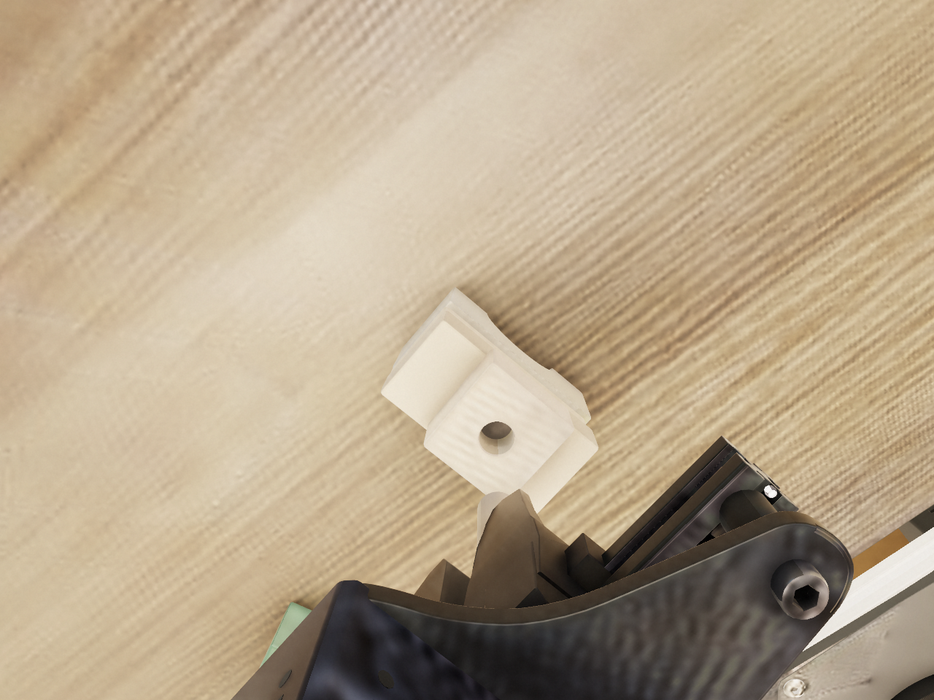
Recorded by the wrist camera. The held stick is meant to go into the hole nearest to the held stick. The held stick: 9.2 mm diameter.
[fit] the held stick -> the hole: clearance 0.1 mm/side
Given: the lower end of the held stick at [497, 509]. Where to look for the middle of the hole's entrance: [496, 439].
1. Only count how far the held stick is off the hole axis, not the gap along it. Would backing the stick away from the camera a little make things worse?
Yes

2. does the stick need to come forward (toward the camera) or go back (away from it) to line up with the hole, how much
forward, 4.6 mm
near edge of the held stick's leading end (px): [497, 490]
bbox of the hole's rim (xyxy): [478, 422, 514, 456]
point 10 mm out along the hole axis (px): [497, 453]
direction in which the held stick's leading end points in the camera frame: [0.02, -0.24, 0.97]
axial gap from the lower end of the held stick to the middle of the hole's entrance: 33.1 mm
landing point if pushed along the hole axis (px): [496, 455]
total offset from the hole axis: 4.7 mm
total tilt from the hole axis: 0.6 degrees
